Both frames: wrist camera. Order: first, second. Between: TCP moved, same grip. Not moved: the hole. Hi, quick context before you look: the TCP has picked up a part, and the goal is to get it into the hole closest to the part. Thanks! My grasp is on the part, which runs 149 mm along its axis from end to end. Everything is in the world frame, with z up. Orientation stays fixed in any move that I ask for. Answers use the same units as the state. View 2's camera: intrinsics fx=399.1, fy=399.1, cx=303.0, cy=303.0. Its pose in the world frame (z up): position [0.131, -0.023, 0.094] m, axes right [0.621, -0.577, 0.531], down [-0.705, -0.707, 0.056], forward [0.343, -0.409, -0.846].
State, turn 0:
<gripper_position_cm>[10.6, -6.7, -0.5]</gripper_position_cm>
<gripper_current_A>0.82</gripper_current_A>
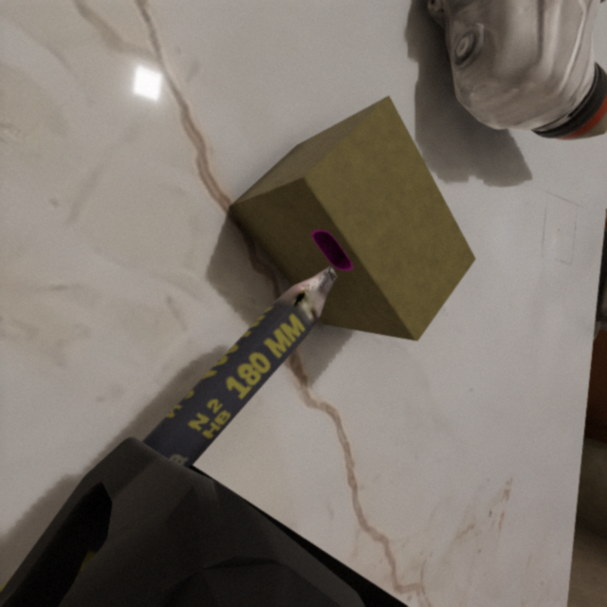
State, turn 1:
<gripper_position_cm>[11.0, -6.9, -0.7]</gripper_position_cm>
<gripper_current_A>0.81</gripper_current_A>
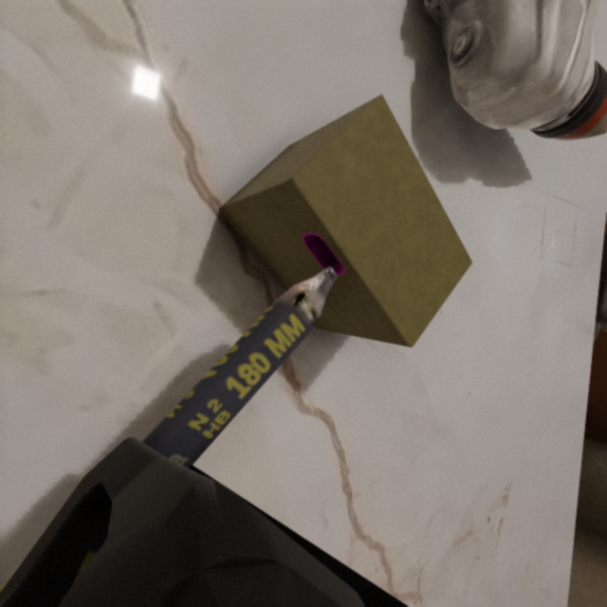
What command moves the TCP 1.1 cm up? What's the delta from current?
[0.0, 0.0, 1.1]
